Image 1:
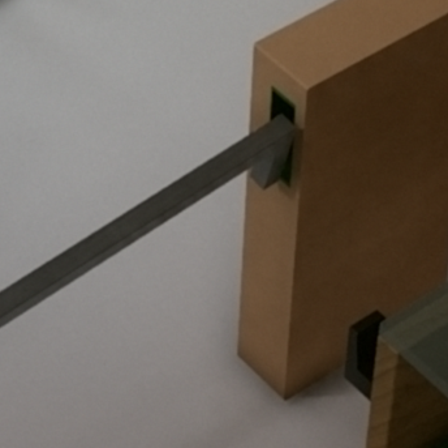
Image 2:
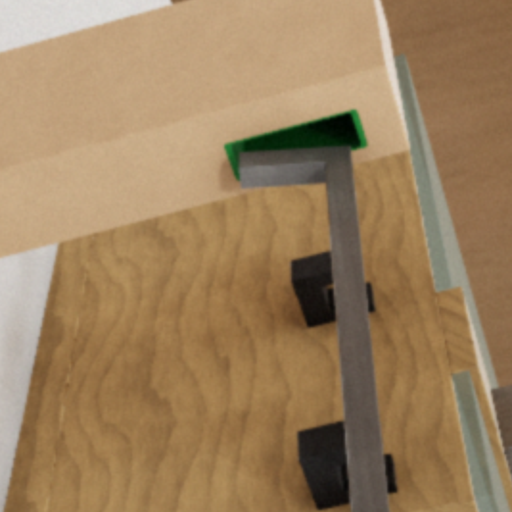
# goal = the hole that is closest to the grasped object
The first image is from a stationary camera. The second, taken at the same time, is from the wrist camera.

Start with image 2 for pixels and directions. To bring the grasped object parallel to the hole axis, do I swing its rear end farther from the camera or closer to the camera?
closer
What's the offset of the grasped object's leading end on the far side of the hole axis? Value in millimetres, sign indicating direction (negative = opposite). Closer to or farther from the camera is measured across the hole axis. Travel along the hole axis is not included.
2.0
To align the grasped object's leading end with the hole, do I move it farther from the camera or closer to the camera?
closer
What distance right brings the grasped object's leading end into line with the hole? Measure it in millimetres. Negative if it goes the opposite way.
0.2
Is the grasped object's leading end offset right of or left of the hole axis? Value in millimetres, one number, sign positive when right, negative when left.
-0.2
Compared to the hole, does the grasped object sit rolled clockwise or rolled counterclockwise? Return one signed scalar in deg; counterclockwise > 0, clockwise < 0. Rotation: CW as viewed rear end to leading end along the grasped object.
-13
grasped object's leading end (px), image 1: (280, 147)
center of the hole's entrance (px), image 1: (281, 137)
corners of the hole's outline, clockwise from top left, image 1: (272, 89), (294, 108), (289, 183), (267, 164)
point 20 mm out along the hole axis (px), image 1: (210, 175)
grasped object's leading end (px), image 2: (295, 159)
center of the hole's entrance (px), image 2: (296, 145)
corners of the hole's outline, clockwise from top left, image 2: (229, 144), (350, 112), (361, 146), (242, 178)
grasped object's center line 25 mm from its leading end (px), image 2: (299, 243)
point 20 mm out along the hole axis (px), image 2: (299, 205)
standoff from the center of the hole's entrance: 1.6 mm
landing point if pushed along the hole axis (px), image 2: (295, 154)
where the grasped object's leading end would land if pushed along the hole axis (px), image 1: (286, 144)
